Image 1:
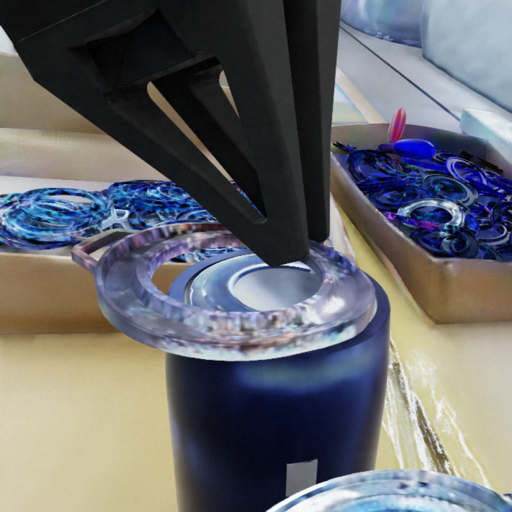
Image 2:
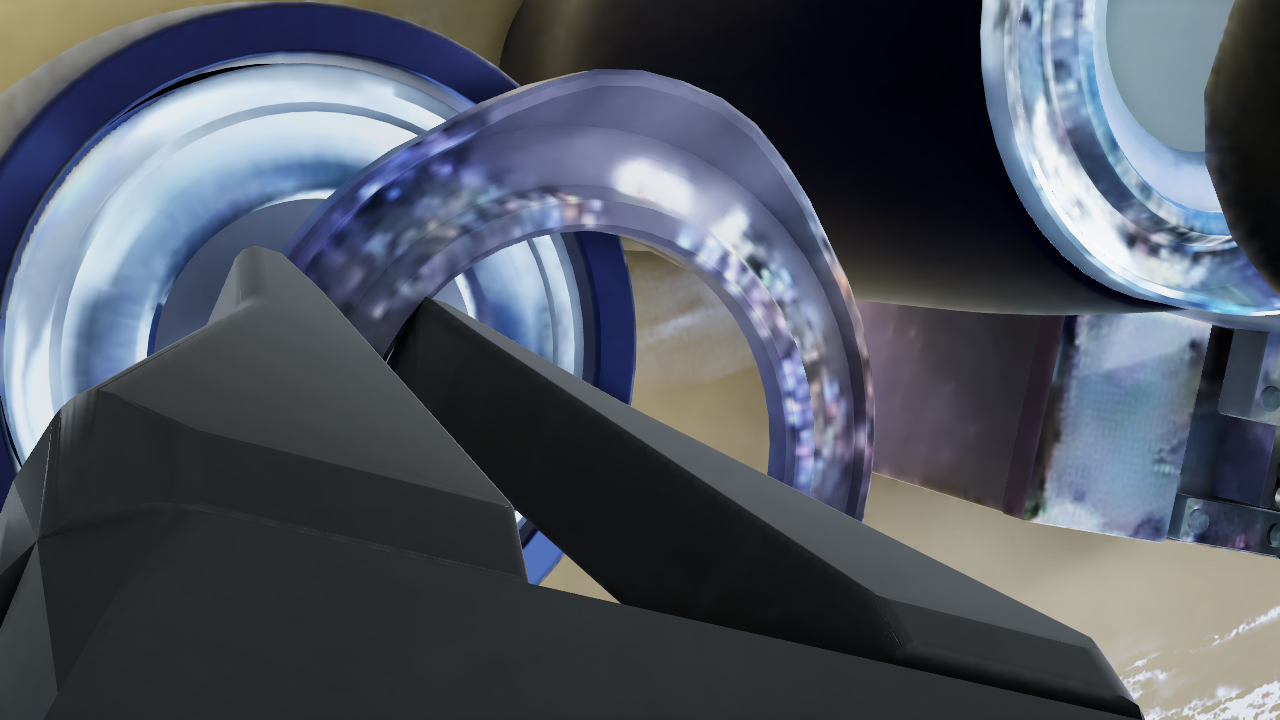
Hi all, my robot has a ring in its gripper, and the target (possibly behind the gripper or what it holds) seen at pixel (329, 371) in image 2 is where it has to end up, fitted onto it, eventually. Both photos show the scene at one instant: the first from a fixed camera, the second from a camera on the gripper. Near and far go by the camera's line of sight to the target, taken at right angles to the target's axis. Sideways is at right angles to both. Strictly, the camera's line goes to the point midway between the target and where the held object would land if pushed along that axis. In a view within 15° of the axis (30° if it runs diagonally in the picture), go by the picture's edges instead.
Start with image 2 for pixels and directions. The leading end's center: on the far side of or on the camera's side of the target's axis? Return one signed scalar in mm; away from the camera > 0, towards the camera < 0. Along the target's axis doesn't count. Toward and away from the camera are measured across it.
24.1
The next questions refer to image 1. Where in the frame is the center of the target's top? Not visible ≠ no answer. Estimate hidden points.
(282, 287)
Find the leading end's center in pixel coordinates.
(233, 288)
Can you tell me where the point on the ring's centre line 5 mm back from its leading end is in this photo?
(233, 273)
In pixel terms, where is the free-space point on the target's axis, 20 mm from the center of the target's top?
(284, 232)
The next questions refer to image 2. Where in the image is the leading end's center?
(563, 474)
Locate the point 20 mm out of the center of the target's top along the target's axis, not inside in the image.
(384, 396)
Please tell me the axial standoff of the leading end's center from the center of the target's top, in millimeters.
9.8
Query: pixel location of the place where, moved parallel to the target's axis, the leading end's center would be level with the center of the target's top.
(529, 458)
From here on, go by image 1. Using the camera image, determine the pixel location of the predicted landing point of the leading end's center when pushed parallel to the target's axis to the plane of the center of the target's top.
(234, 316)
